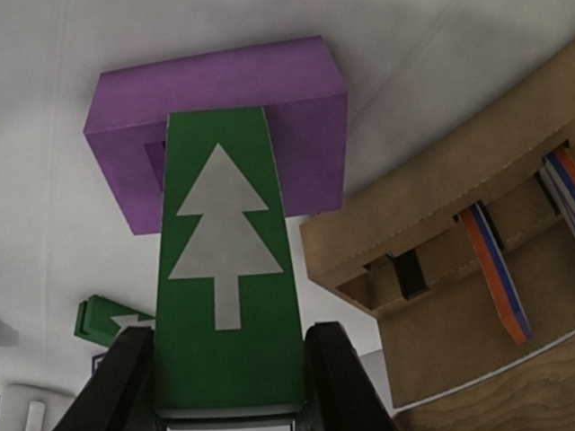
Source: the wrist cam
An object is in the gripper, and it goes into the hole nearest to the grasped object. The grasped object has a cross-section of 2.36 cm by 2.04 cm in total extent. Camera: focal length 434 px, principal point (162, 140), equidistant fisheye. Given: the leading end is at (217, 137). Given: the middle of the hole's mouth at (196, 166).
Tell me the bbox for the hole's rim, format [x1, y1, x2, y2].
[143, 130, 244, 196]
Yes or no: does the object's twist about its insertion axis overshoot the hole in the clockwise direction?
Yes
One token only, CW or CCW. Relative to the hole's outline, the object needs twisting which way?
CCW
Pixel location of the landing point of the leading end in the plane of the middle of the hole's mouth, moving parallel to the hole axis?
(216, 122)
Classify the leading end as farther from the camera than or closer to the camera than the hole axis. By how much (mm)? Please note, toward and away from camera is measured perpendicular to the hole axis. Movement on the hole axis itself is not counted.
closer, 16.7 mm
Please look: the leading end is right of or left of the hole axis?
right
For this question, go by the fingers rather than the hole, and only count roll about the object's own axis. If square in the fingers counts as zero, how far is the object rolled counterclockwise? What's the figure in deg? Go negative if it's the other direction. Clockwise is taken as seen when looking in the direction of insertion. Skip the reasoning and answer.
-0.6
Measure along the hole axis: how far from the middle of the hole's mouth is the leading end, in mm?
6.5 mm
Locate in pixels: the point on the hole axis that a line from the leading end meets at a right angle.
(196, 181)
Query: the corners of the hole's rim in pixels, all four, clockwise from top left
(143, 144), (234, 130), (244, 185), (163, 196)
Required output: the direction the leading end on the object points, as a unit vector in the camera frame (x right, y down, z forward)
[0.05, -0.67, 0.74]
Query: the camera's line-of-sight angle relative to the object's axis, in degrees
41.7 degrees
